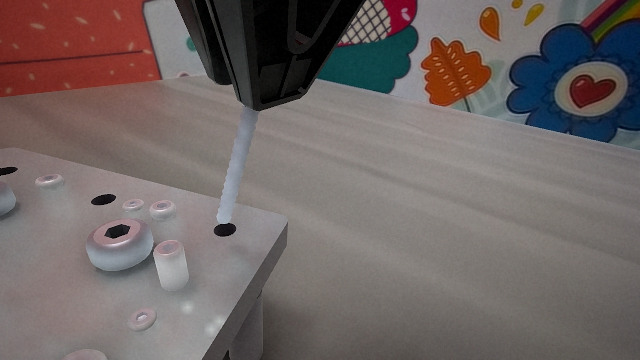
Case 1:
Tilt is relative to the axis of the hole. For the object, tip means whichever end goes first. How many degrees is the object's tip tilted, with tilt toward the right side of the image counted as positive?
-14°
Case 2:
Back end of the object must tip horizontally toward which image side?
Left
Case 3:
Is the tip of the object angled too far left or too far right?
Too far left
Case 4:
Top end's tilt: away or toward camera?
toward
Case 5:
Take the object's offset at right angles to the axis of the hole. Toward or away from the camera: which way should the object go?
Away from the camera
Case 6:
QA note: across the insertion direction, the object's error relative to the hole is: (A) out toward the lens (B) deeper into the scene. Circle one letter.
A
